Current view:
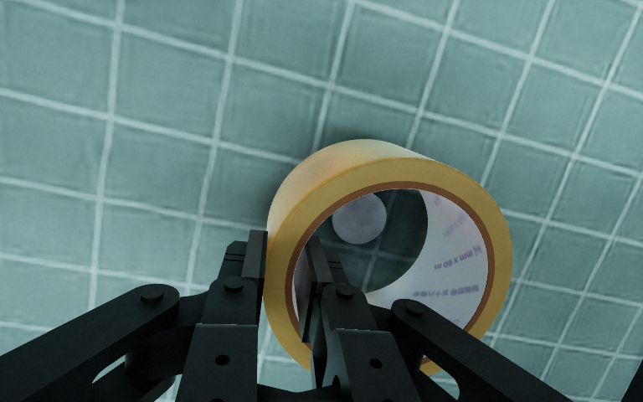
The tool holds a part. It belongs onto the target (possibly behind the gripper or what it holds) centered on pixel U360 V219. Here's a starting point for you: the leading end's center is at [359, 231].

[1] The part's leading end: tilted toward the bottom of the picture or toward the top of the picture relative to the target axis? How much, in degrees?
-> 0°

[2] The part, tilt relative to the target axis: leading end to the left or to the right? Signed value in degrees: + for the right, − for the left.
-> 0

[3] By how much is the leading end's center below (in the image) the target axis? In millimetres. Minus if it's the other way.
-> 6.1

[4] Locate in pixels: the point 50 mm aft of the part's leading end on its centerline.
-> [389, 280]

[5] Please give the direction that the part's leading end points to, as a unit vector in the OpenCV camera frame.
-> [-0.12, -0.29, 0.95]

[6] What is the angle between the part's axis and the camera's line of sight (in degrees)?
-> 26°

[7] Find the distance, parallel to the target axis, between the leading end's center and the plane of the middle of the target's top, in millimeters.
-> 0.4 mm

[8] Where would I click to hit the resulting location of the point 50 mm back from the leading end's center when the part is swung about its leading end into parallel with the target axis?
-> [390, 279]

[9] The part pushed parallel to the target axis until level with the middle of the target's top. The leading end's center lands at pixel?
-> [359, 230]
